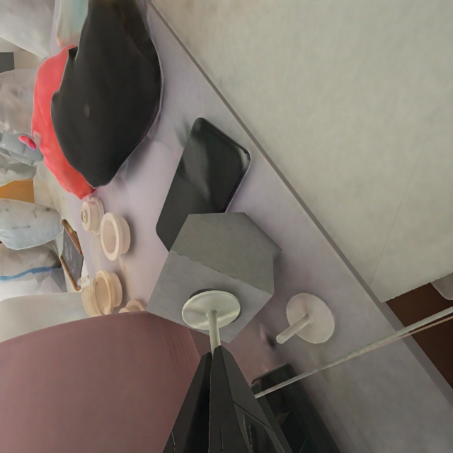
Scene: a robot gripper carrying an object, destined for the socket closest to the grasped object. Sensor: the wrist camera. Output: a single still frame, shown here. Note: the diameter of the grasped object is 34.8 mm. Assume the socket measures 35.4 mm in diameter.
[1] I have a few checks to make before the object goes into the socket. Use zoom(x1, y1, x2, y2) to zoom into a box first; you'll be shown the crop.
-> zoom(160, 240, 280, 360)
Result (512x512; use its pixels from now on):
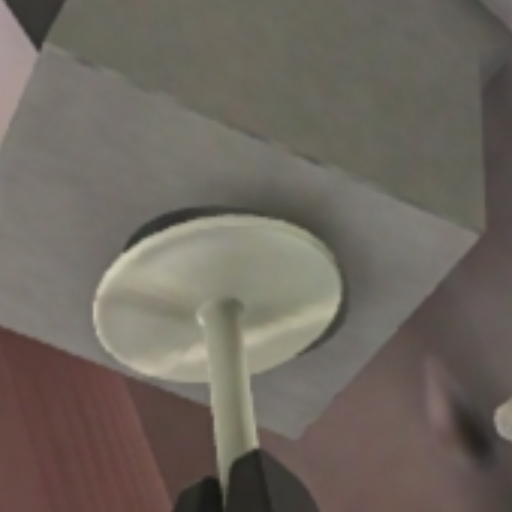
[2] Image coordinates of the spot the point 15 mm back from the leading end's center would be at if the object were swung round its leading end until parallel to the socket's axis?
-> x=197, y=392
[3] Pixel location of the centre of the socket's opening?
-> x=233, y=287
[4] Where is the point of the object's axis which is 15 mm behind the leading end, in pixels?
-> x=230, y=393
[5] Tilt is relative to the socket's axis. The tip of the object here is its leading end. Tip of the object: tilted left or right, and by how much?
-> Left by 16°
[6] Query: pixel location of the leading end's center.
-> x=218, y=296
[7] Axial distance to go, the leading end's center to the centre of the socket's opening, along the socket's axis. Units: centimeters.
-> 0.73 cm
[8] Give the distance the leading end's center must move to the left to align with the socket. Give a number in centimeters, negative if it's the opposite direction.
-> -0.19
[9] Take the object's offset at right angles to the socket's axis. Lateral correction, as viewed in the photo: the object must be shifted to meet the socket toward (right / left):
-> Right
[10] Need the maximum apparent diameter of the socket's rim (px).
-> 234 px
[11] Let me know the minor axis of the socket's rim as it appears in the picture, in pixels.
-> 148 px
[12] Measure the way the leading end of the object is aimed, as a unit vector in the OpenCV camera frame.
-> [-0.15, -0.56, 0.81]
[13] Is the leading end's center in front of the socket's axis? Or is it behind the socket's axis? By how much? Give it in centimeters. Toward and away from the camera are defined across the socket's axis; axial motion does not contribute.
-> In front, 0.70 cm
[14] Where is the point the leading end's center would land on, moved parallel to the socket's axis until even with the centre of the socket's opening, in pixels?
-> x=227, y=255
